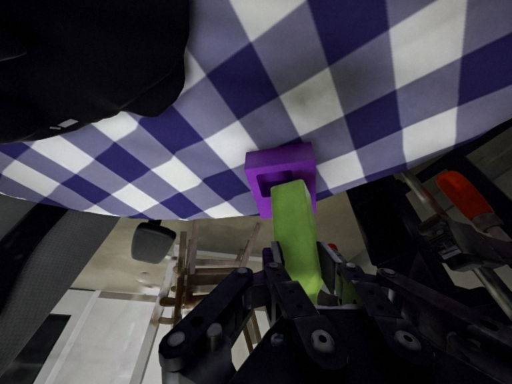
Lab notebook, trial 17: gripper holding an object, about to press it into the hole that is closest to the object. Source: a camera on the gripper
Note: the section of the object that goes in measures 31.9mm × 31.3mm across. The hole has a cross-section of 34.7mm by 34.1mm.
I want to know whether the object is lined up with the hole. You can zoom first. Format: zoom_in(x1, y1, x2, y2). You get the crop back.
zoom_in(220, 150, 410, 340)
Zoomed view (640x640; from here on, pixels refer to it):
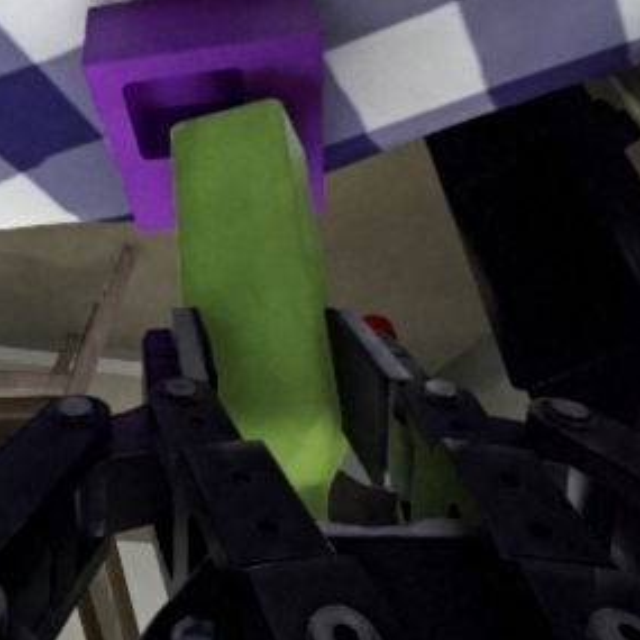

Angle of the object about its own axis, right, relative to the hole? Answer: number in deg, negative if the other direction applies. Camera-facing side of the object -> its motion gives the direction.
-13.1

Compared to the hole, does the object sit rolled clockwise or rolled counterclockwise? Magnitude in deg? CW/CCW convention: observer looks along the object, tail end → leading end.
counterclockwise, 13.1 deg

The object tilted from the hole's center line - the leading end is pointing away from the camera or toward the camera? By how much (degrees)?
toward, 11.4 deg

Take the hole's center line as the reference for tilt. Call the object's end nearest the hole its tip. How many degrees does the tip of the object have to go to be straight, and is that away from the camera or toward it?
11.4°, away from the camera

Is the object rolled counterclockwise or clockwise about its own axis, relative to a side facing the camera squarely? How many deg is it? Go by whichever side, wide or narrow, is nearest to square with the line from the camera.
counterclockwise, 13.7 deg

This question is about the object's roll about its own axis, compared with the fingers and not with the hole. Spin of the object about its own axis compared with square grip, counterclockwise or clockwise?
counterclockwise
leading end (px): (237, 134)
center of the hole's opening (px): (188, 117)
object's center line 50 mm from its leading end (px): (258, 302)
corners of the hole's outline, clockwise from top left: (119, 83), (241, 66), (251, 147), (142, 161)
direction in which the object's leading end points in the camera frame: [-0.02, -0.85, 0.52]
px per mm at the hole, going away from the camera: 2.4
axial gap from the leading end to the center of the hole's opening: 6.7 mm
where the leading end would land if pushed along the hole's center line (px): (235, 117)
